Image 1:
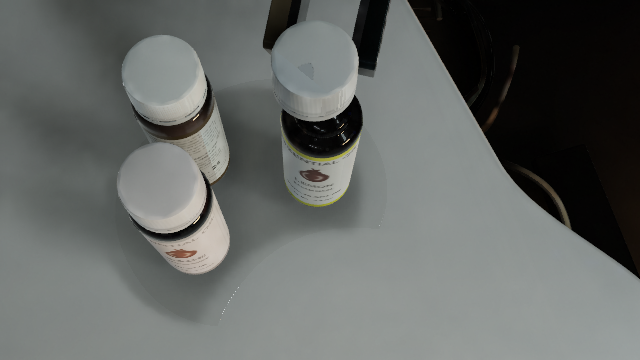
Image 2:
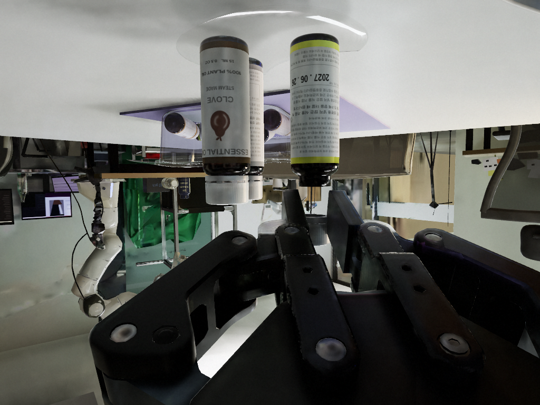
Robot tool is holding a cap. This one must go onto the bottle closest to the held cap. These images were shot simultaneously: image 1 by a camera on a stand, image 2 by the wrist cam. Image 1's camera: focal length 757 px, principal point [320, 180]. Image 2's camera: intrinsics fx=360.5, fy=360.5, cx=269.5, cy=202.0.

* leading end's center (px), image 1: [314, 82]
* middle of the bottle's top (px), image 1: [323, 104]
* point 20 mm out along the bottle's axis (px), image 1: [325, 74]
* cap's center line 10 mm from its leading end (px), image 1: [314, 65]
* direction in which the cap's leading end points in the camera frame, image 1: [-0.02, 0.31, 0.95]
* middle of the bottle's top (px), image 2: [314, 186]
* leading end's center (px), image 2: [309, 215]
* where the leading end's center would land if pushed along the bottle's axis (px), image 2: [309, 186]
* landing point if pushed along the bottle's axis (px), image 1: [313, 104]

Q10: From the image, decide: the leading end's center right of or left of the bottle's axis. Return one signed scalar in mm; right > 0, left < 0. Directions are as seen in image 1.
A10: -2.7

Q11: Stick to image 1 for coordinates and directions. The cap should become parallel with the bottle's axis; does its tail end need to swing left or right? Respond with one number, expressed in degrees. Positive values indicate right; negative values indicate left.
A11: 1

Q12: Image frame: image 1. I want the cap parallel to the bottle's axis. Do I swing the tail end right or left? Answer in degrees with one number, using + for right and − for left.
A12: 1
